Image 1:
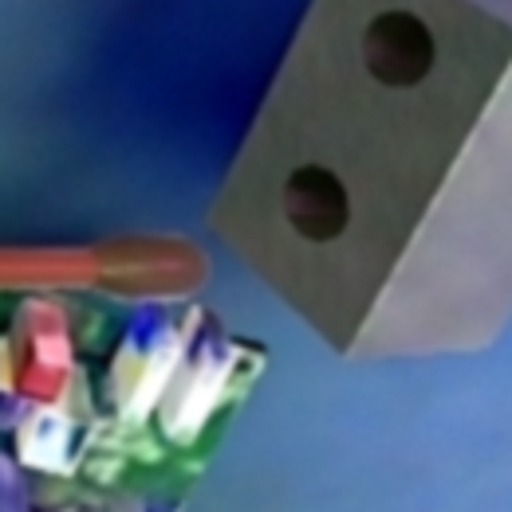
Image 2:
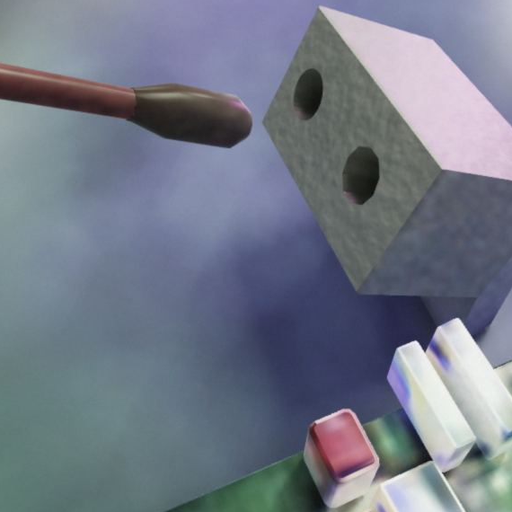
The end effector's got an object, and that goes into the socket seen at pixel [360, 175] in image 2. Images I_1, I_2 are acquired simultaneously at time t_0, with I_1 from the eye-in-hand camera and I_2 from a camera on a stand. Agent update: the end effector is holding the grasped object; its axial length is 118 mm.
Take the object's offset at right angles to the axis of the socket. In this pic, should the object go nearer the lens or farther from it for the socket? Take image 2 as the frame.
Farther
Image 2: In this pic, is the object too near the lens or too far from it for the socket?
Too near
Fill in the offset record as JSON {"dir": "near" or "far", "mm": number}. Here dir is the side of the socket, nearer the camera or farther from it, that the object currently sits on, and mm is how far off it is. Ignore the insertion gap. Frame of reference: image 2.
{"dir": "near", "mm": 8.3}
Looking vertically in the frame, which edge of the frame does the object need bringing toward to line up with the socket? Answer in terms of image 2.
The bottom edge
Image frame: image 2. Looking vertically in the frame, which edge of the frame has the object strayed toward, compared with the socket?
The top edge
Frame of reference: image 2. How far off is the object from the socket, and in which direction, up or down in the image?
5.8 mm up
